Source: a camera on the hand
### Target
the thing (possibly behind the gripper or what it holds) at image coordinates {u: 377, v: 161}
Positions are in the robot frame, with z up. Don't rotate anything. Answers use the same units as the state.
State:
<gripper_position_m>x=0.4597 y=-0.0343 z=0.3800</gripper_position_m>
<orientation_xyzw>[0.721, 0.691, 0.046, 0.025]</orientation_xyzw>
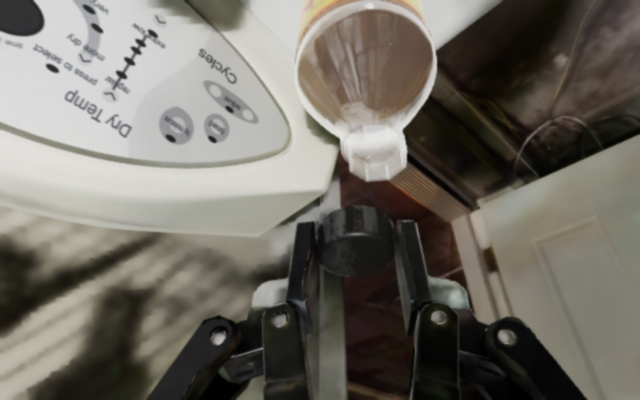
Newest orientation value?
[0.721, 0.691, 0.046, 0.025]
